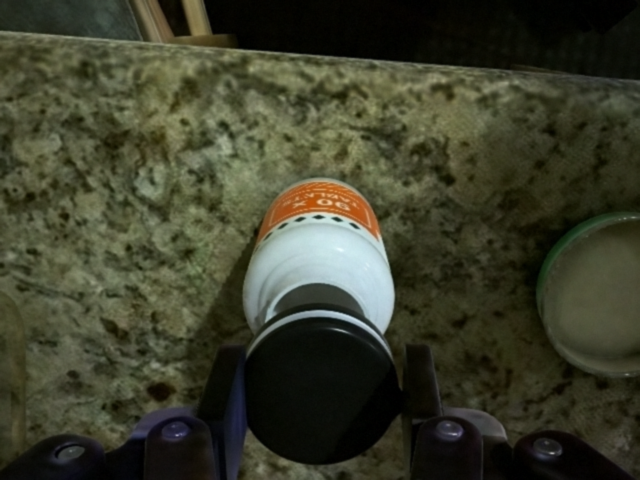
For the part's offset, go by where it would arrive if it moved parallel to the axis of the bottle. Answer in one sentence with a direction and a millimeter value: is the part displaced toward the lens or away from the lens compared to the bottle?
It is displaced 2 mm away from the lens.
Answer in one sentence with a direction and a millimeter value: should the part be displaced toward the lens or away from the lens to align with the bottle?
It should be displaced 2 mm toward the lens.
